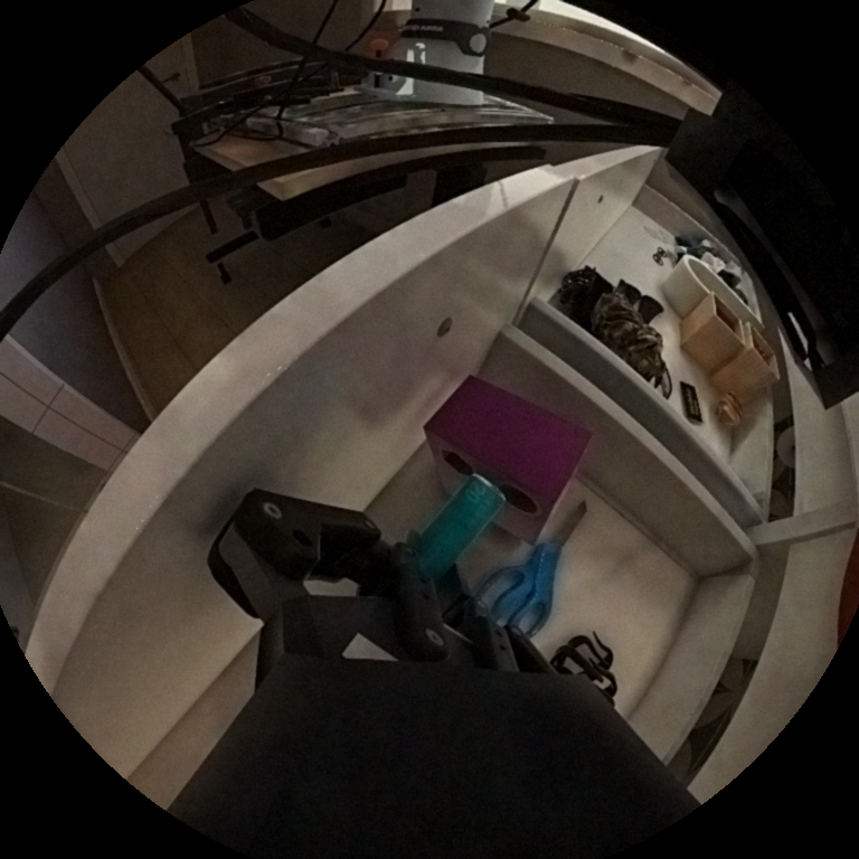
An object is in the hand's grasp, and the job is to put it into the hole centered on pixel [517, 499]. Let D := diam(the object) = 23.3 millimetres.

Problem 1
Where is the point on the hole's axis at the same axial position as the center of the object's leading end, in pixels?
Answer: [514, 504]

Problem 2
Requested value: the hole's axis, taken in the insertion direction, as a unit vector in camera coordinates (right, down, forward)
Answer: [0.62, -0.70, 0.35]

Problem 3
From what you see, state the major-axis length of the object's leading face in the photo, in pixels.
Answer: 41 px

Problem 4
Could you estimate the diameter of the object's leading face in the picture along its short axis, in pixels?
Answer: 4 px

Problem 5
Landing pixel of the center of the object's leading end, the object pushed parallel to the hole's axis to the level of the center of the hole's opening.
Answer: [493, 480]

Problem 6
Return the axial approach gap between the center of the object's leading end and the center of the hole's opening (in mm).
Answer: 3.3 mm

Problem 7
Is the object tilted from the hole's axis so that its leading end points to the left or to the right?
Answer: Right

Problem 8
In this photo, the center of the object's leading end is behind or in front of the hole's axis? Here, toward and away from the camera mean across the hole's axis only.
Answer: In front

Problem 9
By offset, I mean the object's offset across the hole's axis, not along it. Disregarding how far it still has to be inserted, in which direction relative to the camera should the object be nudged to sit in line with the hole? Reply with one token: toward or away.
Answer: away

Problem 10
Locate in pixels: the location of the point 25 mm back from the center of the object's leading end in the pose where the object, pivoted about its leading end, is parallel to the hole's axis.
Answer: [462, 522]

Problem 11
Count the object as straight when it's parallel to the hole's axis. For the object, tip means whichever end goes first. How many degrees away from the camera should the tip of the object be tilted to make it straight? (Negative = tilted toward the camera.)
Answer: 13°

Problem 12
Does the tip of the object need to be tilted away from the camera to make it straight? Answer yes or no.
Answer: yes

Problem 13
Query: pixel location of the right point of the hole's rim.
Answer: [536, 512]

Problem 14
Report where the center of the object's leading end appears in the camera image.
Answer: [490, 485]
